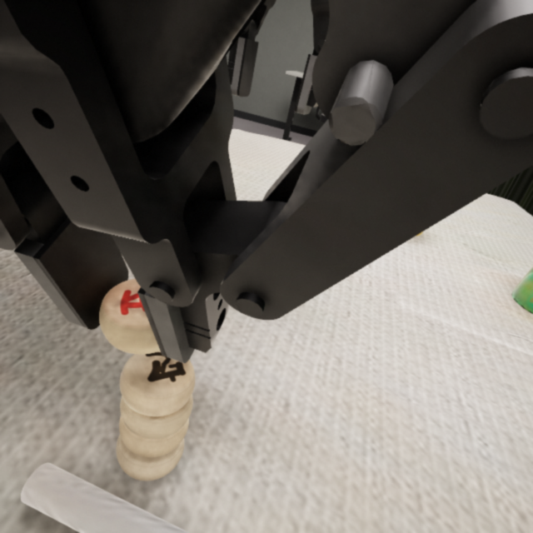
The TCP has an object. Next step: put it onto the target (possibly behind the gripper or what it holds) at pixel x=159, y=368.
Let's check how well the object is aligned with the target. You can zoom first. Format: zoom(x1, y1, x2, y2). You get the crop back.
zoom(60, 280, 260, 480)
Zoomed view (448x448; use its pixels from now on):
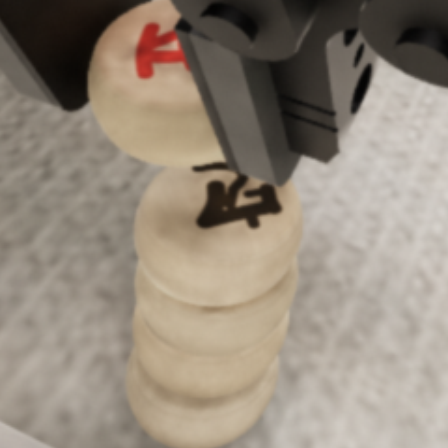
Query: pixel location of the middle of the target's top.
(223, 197)
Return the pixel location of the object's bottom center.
(190, 106)
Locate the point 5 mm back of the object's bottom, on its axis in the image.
(189, 80)
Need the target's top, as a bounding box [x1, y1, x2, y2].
[143, 146, 300, 257]
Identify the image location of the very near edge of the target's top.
(219, 257)
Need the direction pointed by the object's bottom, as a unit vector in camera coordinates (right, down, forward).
[-0.15, 0.80, 0.58]
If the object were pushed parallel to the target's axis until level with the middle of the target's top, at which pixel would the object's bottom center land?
(181, 208)
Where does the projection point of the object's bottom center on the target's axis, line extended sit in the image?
(235, 97)
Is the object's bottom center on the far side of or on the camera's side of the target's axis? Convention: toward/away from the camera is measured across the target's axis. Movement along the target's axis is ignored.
camera's side
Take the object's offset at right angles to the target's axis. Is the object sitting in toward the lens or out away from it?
in
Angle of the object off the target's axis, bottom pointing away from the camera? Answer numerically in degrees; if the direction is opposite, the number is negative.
7
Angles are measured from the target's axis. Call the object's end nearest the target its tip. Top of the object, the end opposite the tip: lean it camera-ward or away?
Away
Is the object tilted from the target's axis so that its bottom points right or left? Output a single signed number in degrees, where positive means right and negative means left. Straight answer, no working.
5
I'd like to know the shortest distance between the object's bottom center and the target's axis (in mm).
6.5 mm
